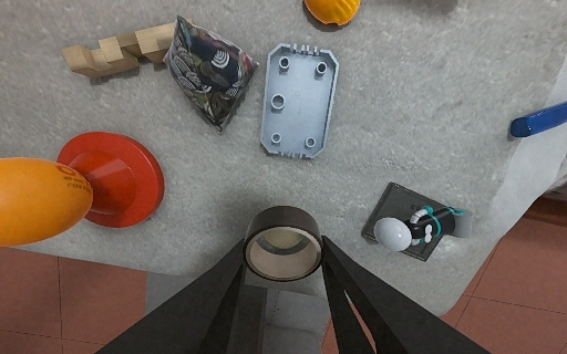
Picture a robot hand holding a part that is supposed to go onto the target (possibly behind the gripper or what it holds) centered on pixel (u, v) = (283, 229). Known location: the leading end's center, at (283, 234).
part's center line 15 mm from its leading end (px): (283, 253)
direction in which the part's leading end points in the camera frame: [-0.01, -0.42, 0.91]
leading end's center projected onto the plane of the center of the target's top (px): (283, 229)
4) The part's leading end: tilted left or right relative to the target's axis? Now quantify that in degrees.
right, 1.1°
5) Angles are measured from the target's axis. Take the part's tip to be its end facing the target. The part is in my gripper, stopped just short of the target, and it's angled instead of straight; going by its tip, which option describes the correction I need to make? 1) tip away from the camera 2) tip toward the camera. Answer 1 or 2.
1
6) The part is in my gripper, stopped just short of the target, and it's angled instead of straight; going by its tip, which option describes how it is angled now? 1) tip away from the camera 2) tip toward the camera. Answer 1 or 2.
2
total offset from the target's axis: 1 mm
